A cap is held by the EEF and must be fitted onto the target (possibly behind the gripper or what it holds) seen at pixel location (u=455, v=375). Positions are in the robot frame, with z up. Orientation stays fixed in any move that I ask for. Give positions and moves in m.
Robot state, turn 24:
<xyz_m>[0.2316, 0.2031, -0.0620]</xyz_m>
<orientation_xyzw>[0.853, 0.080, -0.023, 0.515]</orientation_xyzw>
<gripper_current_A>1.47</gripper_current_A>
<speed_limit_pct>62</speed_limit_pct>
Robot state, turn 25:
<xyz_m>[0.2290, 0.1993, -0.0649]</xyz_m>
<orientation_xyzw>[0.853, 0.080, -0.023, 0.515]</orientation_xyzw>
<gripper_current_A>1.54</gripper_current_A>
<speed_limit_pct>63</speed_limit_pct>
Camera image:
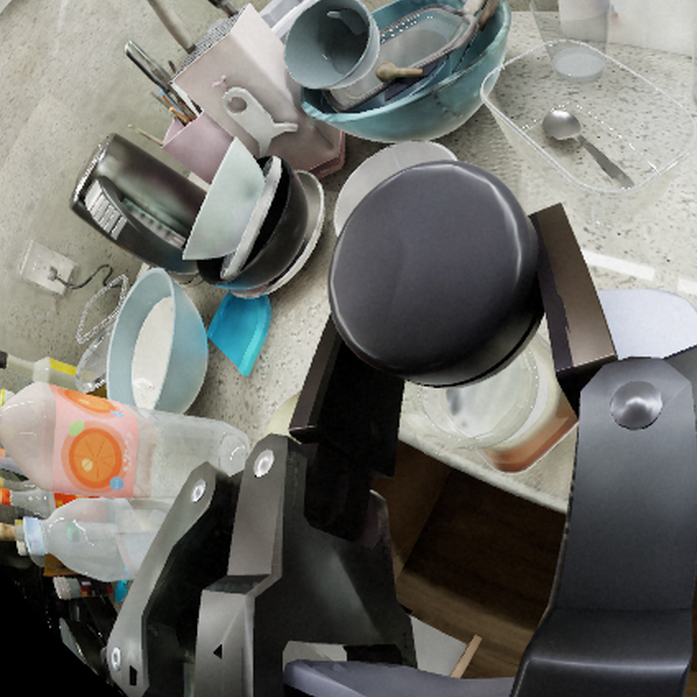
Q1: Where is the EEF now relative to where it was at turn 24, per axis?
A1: [-0.0026, -0.0038, -0.0029]
